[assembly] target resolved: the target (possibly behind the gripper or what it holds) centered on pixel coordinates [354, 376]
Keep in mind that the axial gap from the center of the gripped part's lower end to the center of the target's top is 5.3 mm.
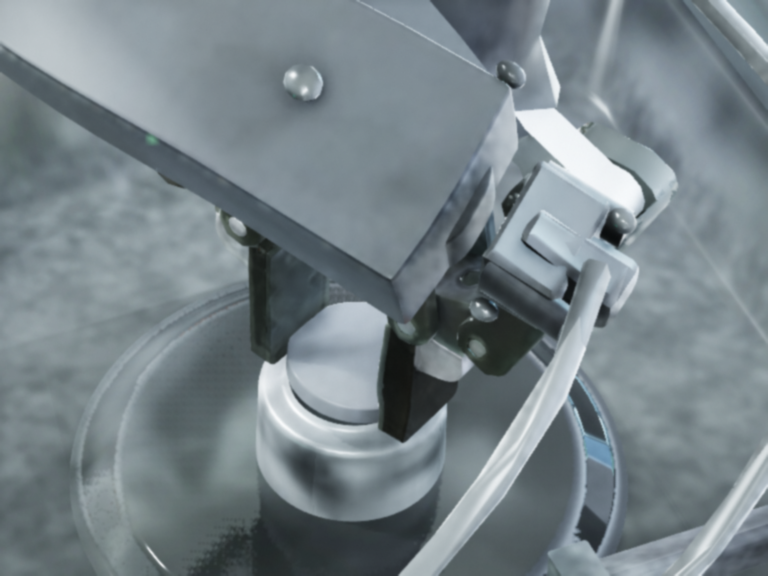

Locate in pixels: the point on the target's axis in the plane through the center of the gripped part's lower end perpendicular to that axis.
x=355, y=361
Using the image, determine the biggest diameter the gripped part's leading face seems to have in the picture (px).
148 px
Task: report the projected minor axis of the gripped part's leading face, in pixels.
107 px
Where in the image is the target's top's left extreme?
x=284, y=372
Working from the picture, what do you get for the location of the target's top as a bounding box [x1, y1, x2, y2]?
[285, 326, 423, 428]
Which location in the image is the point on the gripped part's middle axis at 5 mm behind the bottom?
x=361, y=355
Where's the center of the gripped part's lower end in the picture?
x=359, y=370
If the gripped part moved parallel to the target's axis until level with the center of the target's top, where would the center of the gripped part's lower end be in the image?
x=359, y=385
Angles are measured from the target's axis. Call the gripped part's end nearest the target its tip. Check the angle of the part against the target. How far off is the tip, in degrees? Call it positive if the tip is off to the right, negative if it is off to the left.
-2°
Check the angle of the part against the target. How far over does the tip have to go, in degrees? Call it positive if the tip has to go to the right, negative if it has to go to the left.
+2°
